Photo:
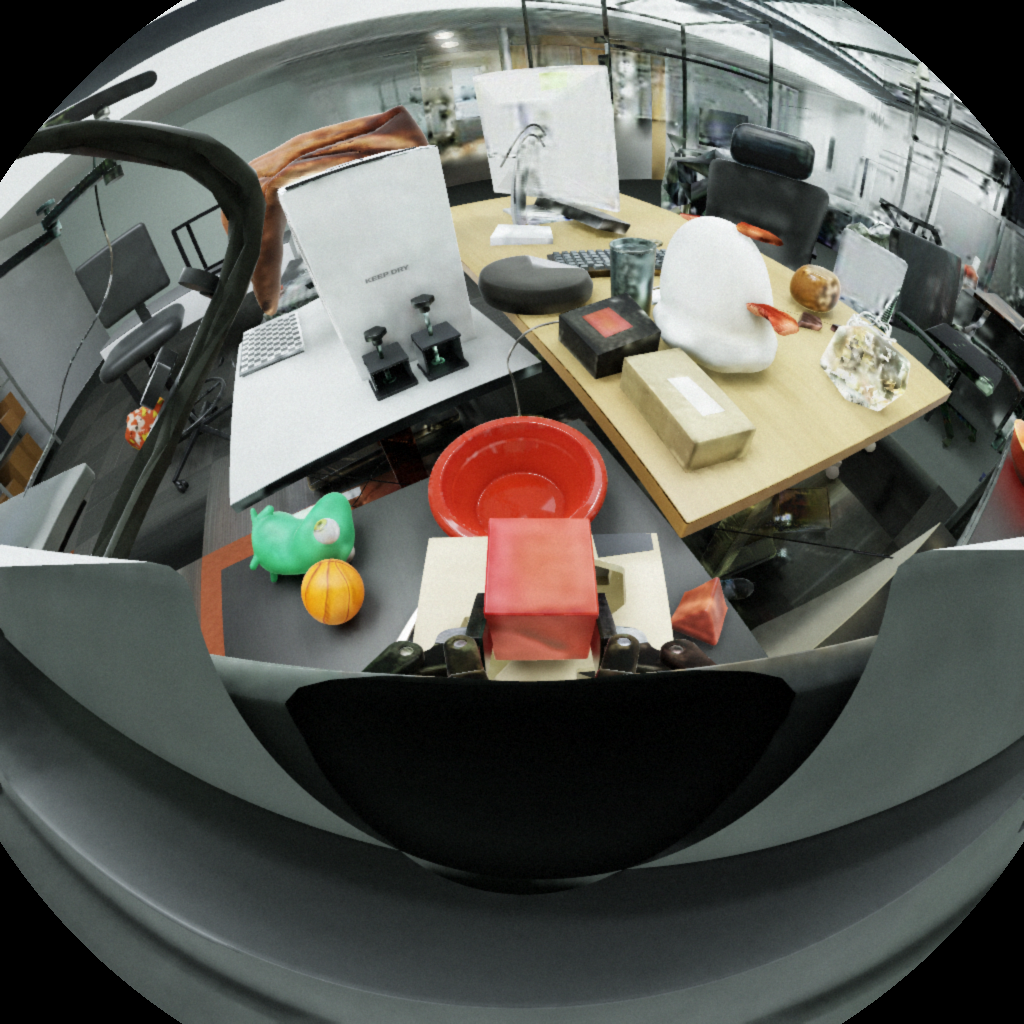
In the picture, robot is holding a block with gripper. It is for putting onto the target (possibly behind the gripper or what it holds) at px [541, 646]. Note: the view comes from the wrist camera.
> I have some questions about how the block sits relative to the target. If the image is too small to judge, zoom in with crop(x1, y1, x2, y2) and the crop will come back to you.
crop(280, 400, 770, 890)
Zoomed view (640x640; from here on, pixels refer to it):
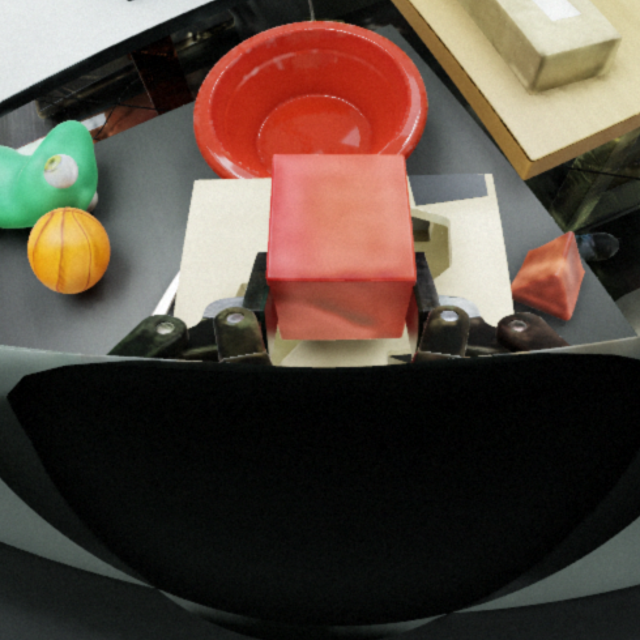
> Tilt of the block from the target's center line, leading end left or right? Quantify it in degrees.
0°
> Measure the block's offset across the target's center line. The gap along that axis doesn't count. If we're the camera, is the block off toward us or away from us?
away from us
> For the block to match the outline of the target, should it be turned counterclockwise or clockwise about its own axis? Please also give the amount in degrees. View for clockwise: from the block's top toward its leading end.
clockwise, 1°
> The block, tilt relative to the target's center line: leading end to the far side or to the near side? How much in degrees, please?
near side, 1°
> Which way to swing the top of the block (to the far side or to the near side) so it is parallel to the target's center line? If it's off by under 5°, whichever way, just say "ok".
ok
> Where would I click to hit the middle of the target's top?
(342, 321)
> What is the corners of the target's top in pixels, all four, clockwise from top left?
(193, 179), (492, 171), (530, 485), (152, 483)
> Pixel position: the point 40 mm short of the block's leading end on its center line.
(336, 234)
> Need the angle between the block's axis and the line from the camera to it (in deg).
23°
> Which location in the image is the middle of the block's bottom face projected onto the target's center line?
(340, 310)
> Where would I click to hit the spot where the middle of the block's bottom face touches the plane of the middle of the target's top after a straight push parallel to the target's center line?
(341, 296)
